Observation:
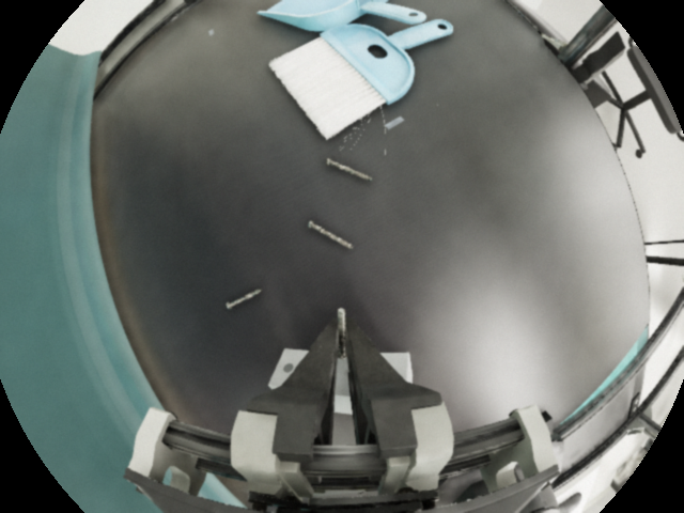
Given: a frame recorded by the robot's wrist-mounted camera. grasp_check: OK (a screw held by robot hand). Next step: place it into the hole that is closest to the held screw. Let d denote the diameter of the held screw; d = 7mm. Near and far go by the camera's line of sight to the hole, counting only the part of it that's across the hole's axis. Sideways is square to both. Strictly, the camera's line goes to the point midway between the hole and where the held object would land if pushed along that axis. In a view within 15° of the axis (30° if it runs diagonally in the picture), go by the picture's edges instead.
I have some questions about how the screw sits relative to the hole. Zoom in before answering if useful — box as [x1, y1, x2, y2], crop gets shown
[270, 310, 380, 420]
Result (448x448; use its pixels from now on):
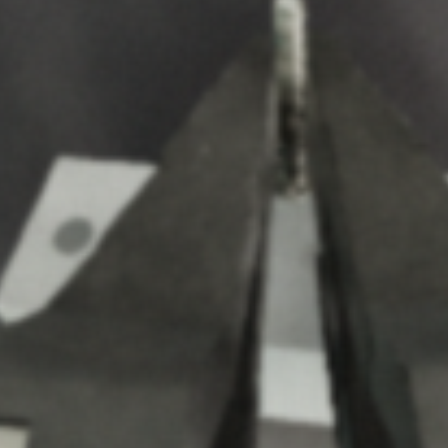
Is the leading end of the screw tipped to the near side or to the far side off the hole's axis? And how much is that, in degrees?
far side, 7 deg
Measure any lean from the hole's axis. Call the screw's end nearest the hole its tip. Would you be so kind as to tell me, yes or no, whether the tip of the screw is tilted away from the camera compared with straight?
Yes
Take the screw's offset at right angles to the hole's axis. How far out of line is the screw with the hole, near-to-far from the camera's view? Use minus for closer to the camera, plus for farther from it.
+4.4 mm
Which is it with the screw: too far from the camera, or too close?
Too far from the camera, 4.4 mm.
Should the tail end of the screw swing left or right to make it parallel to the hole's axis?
left
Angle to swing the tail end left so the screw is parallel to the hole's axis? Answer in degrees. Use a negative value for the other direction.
14
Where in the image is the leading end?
(293, 189)
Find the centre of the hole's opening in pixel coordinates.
(322, 259)
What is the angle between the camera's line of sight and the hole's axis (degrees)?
34 deg
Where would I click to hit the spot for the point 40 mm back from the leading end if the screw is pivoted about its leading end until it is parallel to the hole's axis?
(208, 18)
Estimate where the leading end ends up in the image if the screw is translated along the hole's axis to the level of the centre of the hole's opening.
(318, 238)
